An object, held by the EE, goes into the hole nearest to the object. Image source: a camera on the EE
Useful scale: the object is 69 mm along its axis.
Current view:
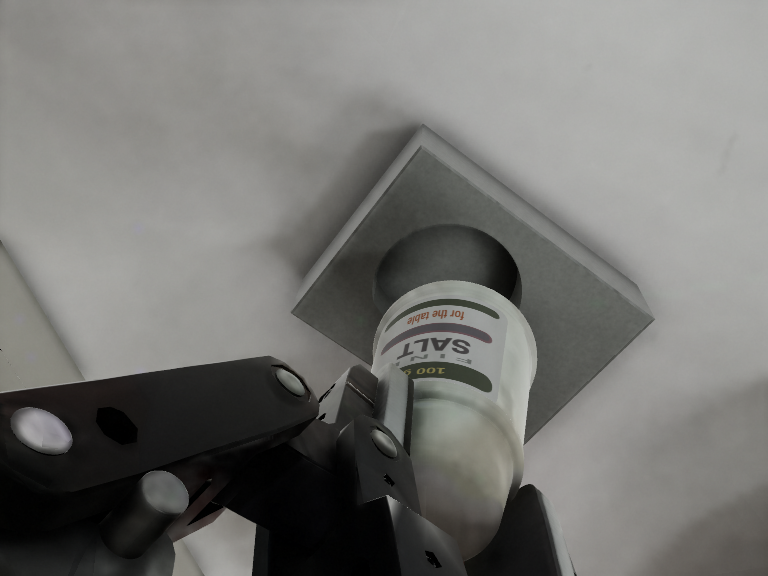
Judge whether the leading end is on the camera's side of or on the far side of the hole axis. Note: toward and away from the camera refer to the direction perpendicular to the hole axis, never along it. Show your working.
Leading end at (454, 353), hole at (446, 293)
Gap along the axis ≈ 27.1 mm
Pushed straight in, it lands at (452, 308)
Its miss has a component of 14.9 px away from the camera
Scale that way ≈ 2.92 px/mm
Offset = 14.9 / 2.92 = 5.1 mm
=> far side
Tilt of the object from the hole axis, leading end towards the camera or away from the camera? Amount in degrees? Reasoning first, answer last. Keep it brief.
Leading end at (454, 353)
50 mm back along its center line: (436, 463)
If it were straight, that would be at (458, 469)
The difference has a component of 5.5 px towards the camera
At about 3.68 px/mm, that's 5.5 / 3.68 = 1.5 mm
Its back end leans asin(1.5 / 50) = 2° that way, so its leading end points away from the camera
=> 2 degrees away
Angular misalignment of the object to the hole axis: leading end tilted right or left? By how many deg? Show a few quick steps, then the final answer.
Leading end at (454, 353)
50 mm back along its center line: (436, 463)
If it were straight, that would be at (458, 469)
The difference has a component of 21.6 px left
At about 4.6 px/mm, that's 21.6 / 4.6 = 4.7 mm
Its back end leans asin(4.7 / 50) = 5° that way, so its leading end points right
=> 5 degrees right
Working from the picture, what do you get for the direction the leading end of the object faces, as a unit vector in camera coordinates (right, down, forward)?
[0.16, -0.41, 0.90]
